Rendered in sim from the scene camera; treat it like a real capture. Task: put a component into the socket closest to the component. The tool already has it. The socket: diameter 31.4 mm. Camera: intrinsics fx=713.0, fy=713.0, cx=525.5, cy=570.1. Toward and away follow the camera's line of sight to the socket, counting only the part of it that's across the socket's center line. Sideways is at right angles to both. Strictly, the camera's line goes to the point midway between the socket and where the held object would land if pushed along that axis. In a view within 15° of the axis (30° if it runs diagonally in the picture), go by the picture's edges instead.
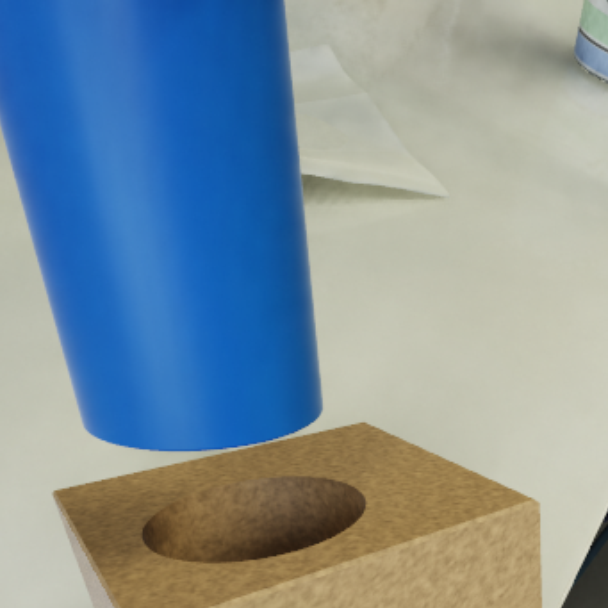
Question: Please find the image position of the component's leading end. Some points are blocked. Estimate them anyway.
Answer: [209, 412]
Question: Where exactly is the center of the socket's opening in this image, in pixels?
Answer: [258, 513]
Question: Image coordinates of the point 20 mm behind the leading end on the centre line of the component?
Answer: [180, 252]
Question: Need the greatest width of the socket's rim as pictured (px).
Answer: 227
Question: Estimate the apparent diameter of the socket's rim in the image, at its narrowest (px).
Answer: 79
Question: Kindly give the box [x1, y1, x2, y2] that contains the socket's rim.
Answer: [141, 476, 366, 562]
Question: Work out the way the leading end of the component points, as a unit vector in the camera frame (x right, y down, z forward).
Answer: [-0.05, 0.86, 0.51]
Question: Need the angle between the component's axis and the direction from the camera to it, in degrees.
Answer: 72
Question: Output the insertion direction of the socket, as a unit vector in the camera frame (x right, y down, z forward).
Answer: [0.03, 0.88, 0.47]
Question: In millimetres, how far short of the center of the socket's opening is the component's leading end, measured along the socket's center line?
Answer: 15.6 mm
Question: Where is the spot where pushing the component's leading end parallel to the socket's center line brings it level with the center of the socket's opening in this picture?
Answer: [234, 518]
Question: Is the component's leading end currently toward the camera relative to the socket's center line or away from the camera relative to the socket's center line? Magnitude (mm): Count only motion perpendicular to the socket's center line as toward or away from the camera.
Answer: 0.0 mm
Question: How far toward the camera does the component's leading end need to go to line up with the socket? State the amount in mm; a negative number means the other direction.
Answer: 0.0
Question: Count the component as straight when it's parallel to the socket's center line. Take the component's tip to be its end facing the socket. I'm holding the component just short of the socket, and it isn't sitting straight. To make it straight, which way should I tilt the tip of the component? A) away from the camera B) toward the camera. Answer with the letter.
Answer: B
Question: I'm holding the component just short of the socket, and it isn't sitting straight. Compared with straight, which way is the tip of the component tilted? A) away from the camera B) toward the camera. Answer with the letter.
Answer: A
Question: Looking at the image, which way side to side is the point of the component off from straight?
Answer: Left
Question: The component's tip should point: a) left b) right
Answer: b
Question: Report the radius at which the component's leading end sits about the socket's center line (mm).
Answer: 3.3
